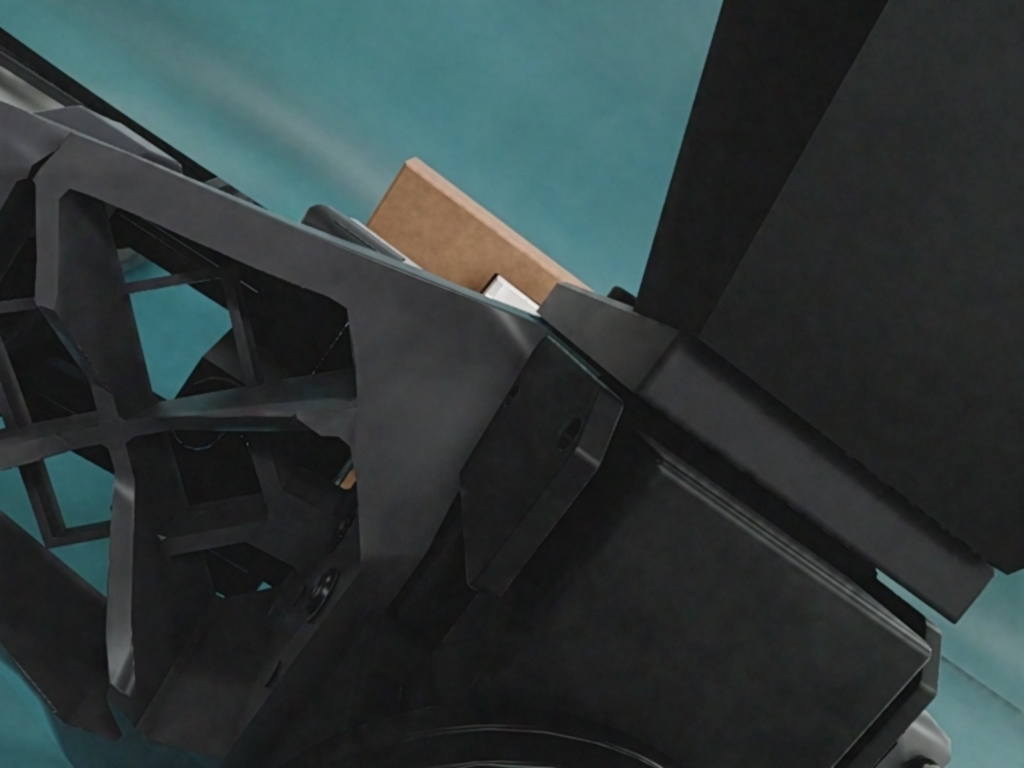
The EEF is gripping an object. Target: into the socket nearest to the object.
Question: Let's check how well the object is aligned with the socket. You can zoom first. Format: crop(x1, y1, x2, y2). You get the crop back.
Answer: crop(400, 200, 620, 420)
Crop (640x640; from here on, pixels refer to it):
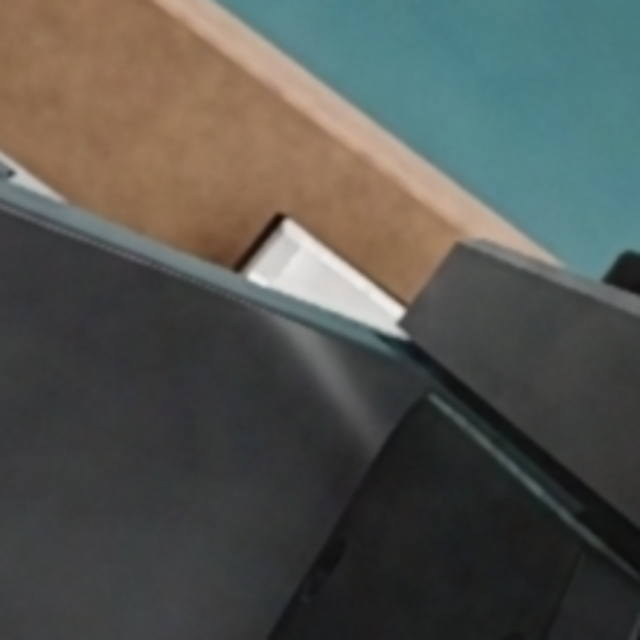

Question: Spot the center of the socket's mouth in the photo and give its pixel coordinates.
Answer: (275, 388)

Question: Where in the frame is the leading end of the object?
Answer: (275, 381)

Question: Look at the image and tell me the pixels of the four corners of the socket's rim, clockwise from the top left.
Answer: (273, 206), (454, 339), (278, 556), (102, 436)

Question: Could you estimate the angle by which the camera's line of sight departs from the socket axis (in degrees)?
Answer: 20

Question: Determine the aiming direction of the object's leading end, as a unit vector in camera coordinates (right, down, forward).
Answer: [0.03, -0.40, 0.92]

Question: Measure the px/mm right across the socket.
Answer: 9.7

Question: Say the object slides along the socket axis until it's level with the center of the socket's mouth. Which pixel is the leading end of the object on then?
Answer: (279, 361)

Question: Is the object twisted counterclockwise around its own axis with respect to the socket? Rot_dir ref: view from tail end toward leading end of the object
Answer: No

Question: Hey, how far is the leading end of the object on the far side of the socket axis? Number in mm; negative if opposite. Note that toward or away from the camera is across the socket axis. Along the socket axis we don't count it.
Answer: -3.0
